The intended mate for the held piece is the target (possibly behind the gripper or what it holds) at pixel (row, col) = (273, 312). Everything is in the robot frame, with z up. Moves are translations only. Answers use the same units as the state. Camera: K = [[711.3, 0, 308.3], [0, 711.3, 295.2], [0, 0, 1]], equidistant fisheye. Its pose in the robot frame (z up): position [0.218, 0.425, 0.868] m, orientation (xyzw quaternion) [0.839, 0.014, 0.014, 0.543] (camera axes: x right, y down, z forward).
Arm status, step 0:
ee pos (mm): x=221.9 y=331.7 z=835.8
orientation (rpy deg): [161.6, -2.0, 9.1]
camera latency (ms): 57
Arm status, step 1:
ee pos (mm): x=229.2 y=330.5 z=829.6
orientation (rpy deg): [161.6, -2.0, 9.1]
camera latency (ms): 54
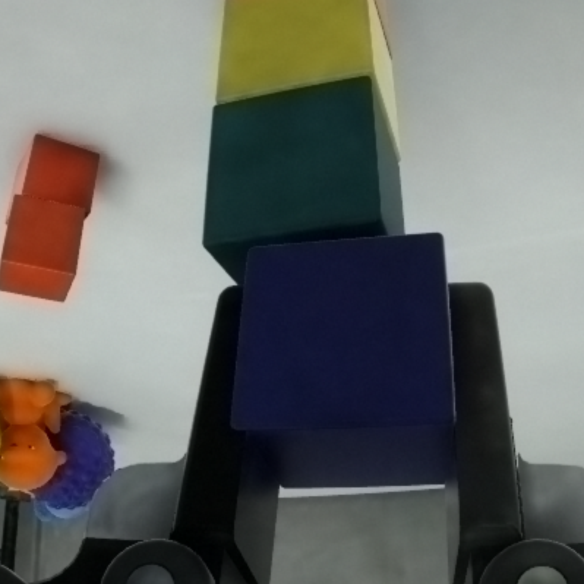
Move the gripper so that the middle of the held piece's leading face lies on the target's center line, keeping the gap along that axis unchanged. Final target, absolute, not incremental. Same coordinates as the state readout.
x=223.0 y=327.1 z=829.6

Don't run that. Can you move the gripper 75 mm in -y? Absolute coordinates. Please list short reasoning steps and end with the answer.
Now at x=229.2 y=330.5 z=829.6
Move by x=0.0 y=-75.0 z=0.0
x: 229.2 + 0.0 = 229.2
y: 330.5 - 75.0 = 255.5
z: 829.6 + 0.0 = 829.6
Answer: x=229.2 y=255.5 z=829.6
